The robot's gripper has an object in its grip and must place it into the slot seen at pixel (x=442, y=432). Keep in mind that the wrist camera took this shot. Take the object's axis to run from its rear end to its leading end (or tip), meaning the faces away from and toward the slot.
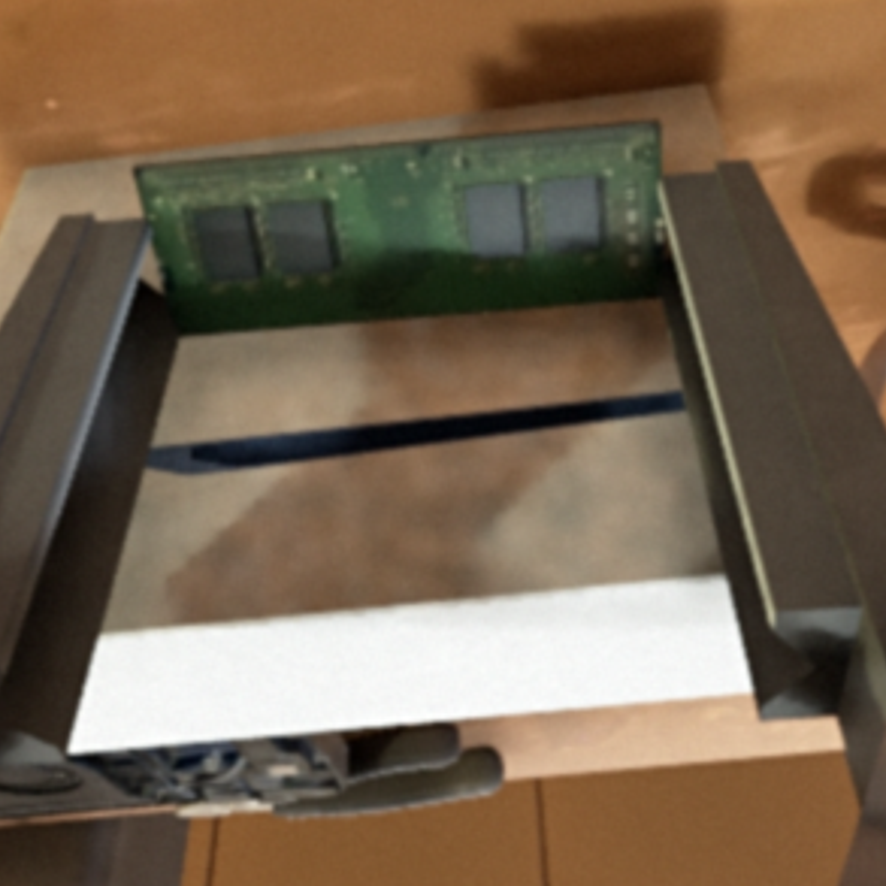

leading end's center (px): (418, 317)
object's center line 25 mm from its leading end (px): (397, 166)
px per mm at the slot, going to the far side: 6.7
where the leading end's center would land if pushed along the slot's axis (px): (430, 357)
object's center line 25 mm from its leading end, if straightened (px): (386, 205)
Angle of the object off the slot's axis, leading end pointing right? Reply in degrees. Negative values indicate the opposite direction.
-7
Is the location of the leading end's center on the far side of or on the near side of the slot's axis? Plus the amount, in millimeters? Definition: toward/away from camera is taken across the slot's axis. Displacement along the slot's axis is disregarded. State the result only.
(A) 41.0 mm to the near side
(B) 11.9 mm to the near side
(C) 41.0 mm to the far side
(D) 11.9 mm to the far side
D
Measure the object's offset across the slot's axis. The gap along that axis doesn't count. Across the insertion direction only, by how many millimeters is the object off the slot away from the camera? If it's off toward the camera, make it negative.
+11.9 mm
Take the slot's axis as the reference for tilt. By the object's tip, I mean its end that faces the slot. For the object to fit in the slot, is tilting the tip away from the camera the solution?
Yes
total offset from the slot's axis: 12.0 mm
